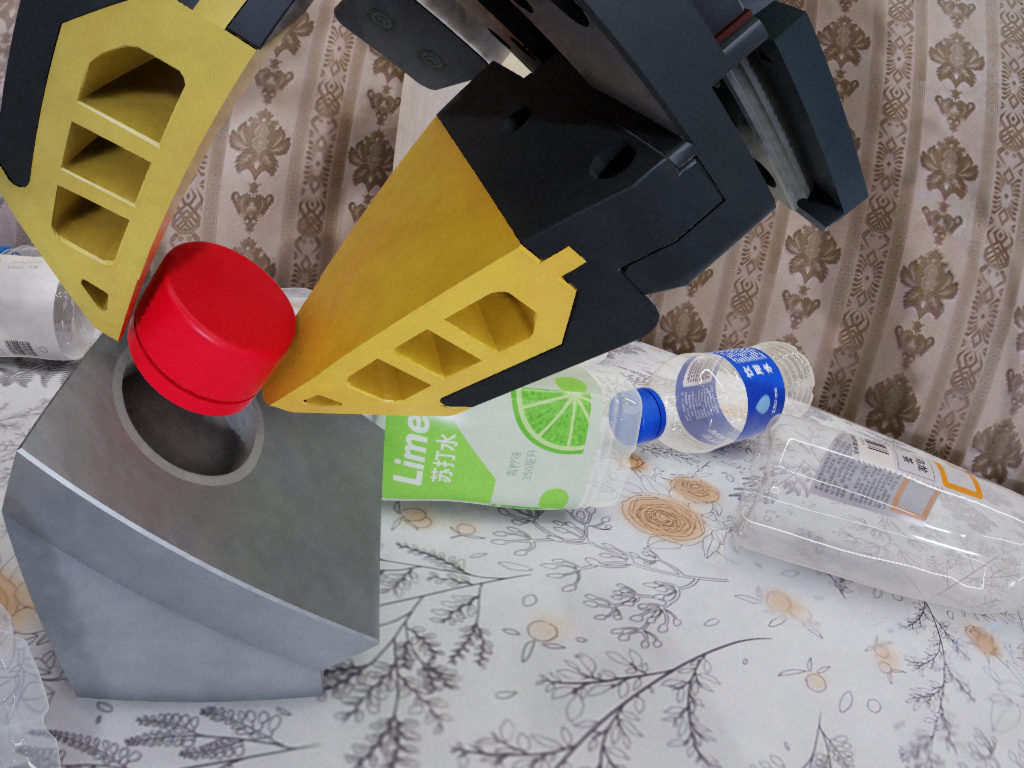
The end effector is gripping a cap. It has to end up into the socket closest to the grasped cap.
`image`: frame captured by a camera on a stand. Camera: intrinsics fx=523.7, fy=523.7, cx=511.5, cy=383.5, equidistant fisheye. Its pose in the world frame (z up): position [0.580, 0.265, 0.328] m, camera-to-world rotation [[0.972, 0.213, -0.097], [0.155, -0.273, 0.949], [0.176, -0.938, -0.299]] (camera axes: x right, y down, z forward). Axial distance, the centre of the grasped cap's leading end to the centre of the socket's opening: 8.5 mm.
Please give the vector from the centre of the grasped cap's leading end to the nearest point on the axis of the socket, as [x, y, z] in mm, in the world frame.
[4.7, -0.2, -4.0]
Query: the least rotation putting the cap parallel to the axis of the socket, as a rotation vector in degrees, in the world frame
[0, 4, 0]
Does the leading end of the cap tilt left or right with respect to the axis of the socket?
Right
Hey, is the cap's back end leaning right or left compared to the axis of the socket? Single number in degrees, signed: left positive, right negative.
3.5
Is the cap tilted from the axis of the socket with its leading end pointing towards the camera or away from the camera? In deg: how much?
Towards, 1.2°
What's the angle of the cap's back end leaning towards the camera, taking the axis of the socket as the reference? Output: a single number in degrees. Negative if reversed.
-1.2
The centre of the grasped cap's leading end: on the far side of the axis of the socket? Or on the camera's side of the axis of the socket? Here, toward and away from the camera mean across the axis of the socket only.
Far side
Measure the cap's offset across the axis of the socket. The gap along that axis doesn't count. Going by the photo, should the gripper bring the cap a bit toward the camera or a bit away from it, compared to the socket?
A bit toward the camera, 2.4 mm.
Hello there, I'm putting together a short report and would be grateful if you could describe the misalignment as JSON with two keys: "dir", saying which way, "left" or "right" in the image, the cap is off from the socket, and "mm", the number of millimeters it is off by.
{"dir": "left", "mm": 5.7}
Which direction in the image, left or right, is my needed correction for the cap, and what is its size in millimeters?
Right, 5.7 mm
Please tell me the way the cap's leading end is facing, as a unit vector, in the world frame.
[-0.59, 0.01, -0.80]
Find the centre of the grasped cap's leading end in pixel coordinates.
(195, 354)
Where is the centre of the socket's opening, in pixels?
(193, 404)
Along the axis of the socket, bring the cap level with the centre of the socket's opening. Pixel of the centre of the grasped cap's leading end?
(176, 380)
